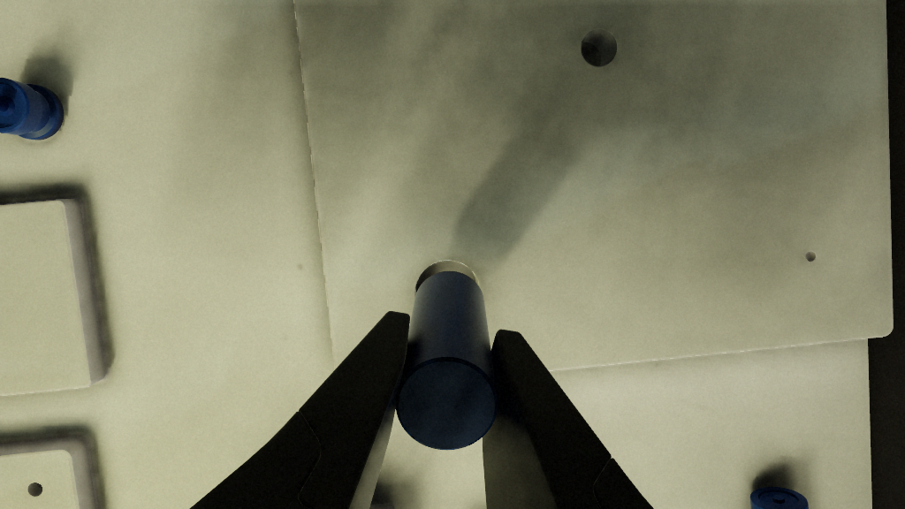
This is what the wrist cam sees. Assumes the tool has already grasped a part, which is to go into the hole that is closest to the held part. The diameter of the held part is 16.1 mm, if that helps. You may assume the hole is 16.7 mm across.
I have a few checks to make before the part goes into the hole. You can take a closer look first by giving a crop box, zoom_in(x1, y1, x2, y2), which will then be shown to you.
zoom_in(360, 210, 560, 410)
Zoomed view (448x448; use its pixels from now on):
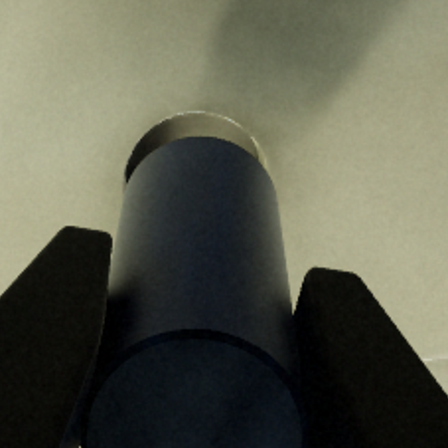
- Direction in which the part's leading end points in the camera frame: [0.00, -0.25, 0.97]
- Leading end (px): [200, 209]
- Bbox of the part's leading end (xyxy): [122, 134, 278, 283]
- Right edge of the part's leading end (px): [278, 210]
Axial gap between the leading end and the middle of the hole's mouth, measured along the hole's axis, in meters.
Hard to tell when looking along the axis: about 0.010 to 0.028 m. A side view would settle it.
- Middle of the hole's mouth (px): [196, 185]
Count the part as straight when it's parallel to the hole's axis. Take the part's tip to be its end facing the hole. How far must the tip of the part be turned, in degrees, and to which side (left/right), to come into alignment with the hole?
2.9 degrees, left
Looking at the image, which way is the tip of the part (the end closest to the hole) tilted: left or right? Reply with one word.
right
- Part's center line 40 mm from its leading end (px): [195, 381]
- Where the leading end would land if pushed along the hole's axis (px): [193, 183]
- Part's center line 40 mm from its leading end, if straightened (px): [222, 301]
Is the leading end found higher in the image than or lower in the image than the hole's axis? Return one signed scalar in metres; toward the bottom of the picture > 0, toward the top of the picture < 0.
0.000
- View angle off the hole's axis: 9.2°
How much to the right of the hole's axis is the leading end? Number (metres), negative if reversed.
0.000
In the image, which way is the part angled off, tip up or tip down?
Tip up
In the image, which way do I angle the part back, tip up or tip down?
Tip down
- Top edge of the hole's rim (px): [196, 112]
